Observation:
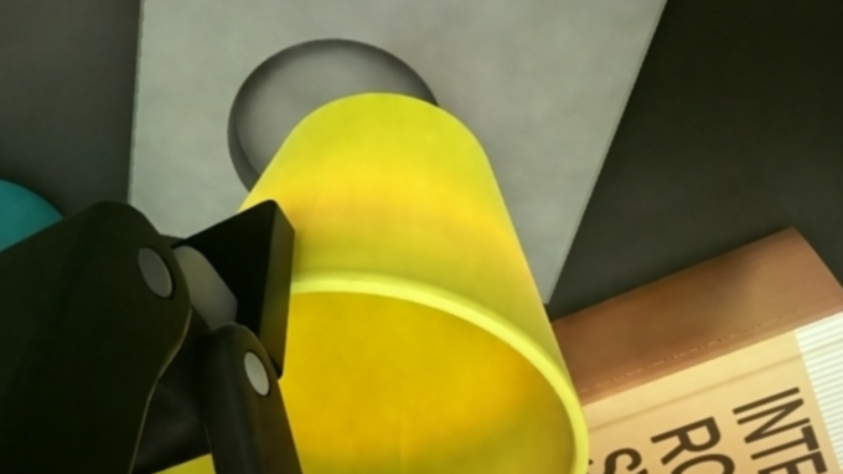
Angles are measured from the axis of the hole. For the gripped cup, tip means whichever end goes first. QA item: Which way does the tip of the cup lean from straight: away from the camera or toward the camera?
The tip leans 4° toward the camera.
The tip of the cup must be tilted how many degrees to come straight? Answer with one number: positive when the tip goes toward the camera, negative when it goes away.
-4°
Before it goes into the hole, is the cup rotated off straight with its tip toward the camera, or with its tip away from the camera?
It's rotated with its tip toward the camera.
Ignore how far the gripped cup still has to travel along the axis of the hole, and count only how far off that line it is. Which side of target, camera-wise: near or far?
Far.
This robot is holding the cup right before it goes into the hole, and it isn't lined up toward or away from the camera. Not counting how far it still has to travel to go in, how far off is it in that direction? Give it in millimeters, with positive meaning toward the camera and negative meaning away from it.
-2.6 mm
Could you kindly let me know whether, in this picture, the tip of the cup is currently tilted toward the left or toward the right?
The tip is tilted toward the right.
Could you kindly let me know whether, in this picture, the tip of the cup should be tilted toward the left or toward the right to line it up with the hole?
The tip should be tilted toward the left.
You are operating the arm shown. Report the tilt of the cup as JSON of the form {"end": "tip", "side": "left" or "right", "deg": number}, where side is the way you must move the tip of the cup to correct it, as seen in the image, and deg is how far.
{"end": "tip", "side": "left", "deg": 3}
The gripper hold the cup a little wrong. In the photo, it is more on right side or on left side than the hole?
Right side
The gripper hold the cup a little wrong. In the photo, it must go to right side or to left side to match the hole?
Left side
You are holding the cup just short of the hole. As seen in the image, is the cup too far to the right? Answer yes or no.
Yes
